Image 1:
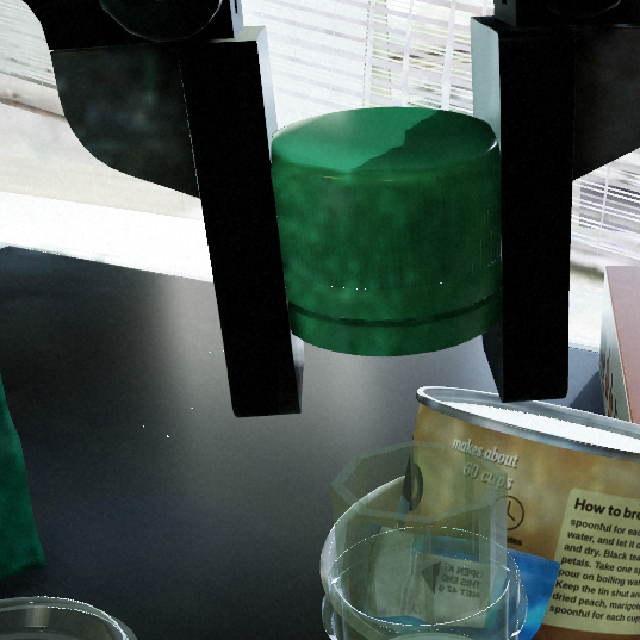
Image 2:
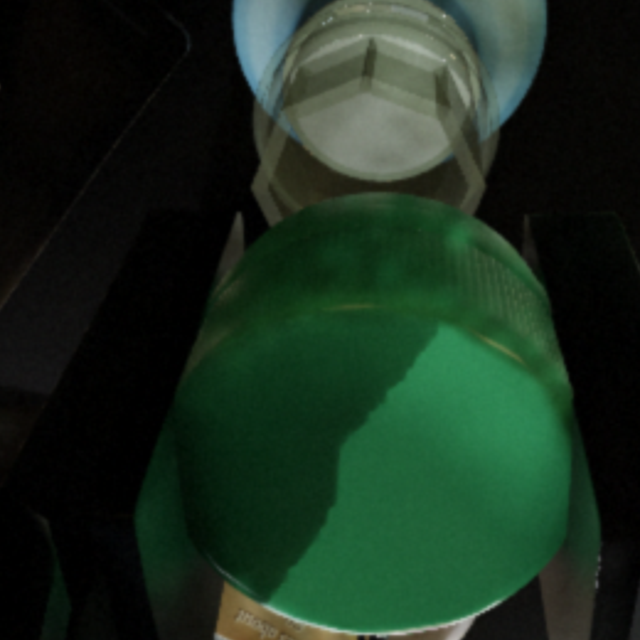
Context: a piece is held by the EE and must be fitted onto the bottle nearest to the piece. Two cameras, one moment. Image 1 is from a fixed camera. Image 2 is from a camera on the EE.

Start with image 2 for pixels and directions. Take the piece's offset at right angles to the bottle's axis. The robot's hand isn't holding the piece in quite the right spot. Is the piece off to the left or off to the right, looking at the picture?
It's off to the right.
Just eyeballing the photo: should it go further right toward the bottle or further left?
It should go further left.
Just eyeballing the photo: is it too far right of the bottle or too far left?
It's too far right.
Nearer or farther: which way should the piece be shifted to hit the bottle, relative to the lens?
Nearer
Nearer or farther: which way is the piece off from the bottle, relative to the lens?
Farther
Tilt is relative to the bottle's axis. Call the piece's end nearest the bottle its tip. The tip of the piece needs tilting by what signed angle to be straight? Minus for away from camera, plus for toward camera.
+5°
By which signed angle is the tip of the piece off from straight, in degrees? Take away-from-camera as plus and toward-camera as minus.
+5°
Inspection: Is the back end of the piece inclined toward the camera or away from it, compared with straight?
The back end is inclined 5° toward the camera.
